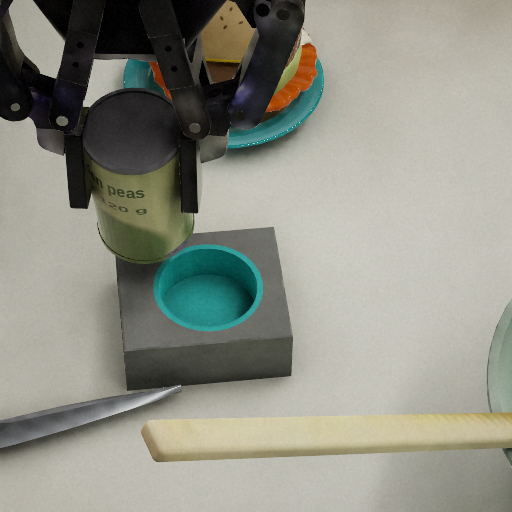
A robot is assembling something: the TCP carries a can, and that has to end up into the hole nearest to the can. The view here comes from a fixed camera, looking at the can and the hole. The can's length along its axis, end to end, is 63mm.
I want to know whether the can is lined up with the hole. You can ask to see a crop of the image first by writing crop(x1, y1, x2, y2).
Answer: crop(0, 50, 310, 360)
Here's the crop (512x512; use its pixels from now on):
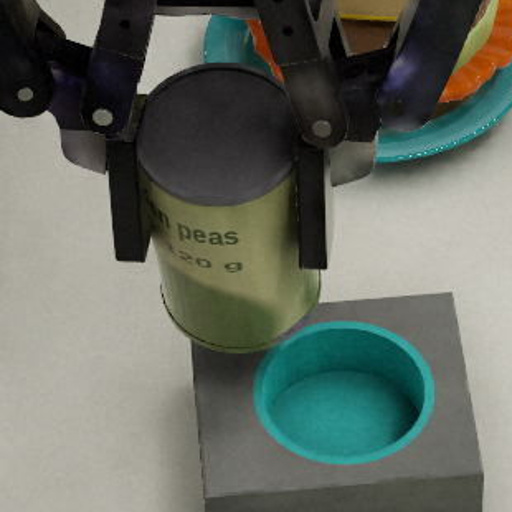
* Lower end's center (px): (241, 285)
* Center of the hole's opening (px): (343, 391)
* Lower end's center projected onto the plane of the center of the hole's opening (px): (244, 336)
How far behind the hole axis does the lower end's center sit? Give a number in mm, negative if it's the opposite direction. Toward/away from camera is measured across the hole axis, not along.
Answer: 20.5
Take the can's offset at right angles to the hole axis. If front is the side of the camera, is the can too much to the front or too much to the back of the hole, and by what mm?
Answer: Too much to the back, 20.5 mm.
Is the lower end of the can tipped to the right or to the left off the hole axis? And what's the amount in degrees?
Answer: 2 degrees right
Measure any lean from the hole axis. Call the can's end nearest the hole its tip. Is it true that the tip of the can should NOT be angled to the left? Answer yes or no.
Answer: no
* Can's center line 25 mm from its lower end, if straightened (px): (238, 219)
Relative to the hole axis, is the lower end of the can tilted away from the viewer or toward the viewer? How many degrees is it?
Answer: 6 degrees away
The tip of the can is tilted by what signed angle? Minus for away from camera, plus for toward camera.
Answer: -6°
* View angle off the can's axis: 37 degrees
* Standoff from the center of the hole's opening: 20.0 mm
